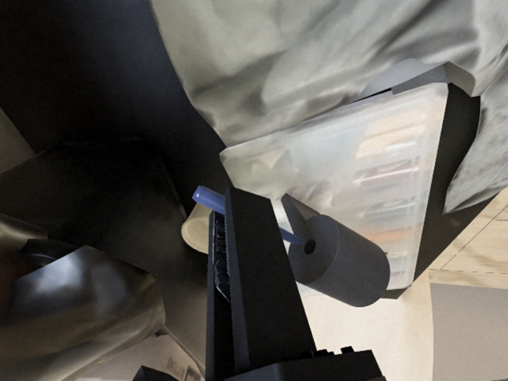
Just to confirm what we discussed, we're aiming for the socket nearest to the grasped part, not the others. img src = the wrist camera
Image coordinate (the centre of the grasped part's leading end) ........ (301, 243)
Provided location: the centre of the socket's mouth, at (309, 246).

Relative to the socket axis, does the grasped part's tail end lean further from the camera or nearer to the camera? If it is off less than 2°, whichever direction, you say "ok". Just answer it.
ok
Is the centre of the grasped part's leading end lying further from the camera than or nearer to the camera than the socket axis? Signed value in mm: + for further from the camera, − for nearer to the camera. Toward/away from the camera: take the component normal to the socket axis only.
-1.5
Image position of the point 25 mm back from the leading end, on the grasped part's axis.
(271, 228)
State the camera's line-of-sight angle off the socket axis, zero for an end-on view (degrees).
53
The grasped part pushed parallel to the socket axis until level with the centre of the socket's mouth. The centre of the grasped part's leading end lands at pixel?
(310, 247)
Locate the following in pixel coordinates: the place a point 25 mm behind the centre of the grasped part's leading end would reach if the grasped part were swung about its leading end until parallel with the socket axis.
(271, 227)
